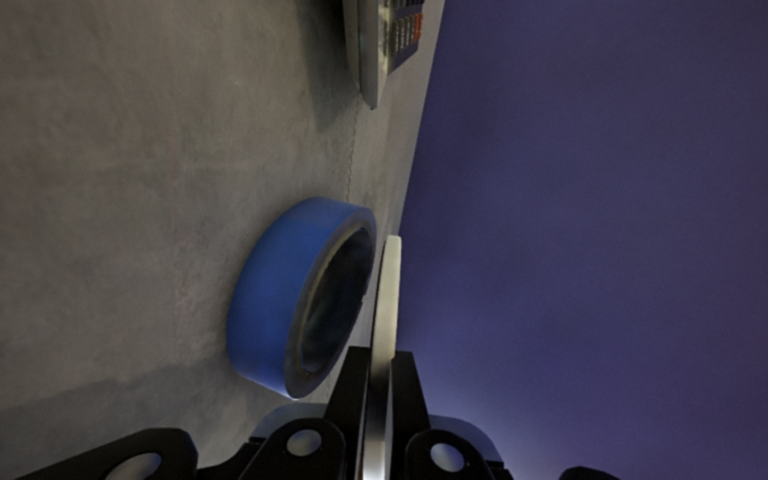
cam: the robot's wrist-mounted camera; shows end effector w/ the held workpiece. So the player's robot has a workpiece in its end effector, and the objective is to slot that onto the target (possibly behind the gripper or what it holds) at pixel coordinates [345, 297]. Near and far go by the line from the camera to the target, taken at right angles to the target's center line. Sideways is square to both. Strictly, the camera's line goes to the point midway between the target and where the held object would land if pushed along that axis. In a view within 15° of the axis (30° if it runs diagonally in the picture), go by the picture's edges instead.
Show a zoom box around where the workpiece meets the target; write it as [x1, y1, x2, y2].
[90, 50, 520, 480]
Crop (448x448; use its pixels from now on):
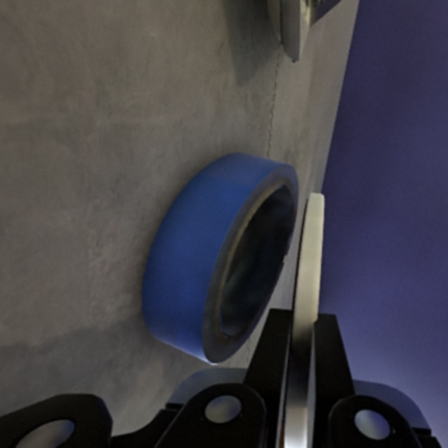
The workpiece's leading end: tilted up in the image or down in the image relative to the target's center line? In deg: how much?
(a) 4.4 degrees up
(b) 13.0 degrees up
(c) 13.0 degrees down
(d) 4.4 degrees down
c
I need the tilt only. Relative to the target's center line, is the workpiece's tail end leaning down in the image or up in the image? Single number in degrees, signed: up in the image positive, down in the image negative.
13.0
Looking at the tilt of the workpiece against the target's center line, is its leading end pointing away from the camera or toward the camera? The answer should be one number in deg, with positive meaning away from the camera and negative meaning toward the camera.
-4.6
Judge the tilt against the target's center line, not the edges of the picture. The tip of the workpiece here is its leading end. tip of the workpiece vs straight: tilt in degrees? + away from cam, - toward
-4.6°
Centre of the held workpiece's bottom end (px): [299, 299]
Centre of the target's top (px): [265, 257]
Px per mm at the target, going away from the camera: 0.6
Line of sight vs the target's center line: 73.3 degrees
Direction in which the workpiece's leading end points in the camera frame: [-1.00, -0.08, 0.06]
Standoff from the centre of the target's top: 22.1 mm
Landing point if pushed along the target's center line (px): [258, 284]
